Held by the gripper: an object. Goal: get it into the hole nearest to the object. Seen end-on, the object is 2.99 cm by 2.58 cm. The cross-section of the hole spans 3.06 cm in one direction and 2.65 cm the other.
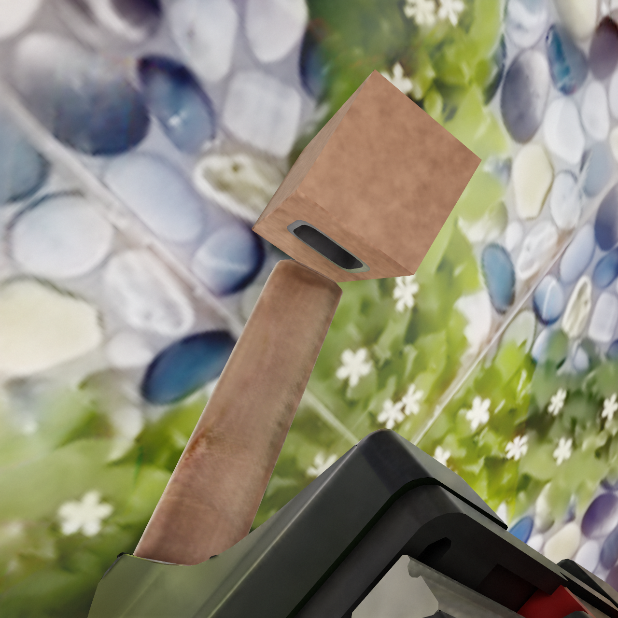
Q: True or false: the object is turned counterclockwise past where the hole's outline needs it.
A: True
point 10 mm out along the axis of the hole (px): [314, 268]
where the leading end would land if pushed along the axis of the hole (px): [326, 249]
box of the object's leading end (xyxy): [271, 252, 345, 305]
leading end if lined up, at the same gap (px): [307, 280]

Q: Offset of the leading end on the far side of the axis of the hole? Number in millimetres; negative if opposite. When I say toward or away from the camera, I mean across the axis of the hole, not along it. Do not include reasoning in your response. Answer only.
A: 2
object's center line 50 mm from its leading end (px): [260, 386]

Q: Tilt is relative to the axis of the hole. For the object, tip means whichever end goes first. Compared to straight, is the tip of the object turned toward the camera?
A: No

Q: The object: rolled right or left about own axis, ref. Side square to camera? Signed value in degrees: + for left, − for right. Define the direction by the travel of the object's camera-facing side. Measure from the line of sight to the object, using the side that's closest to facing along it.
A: -7

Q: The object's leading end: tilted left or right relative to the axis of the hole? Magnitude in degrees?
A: left, 7°

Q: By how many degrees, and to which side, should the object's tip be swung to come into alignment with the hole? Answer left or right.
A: 7 degrees, right

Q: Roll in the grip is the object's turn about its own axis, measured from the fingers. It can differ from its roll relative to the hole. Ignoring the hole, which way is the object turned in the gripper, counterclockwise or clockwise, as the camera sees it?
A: It's turned counterclockwise in the gripper.

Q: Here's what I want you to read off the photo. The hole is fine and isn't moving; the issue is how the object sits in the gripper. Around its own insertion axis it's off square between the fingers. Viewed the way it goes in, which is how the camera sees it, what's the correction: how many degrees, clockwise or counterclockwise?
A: 23 degrees clockwise
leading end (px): [306, 280]
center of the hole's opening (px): [327, 248]
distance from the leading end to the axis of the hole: 2 mm
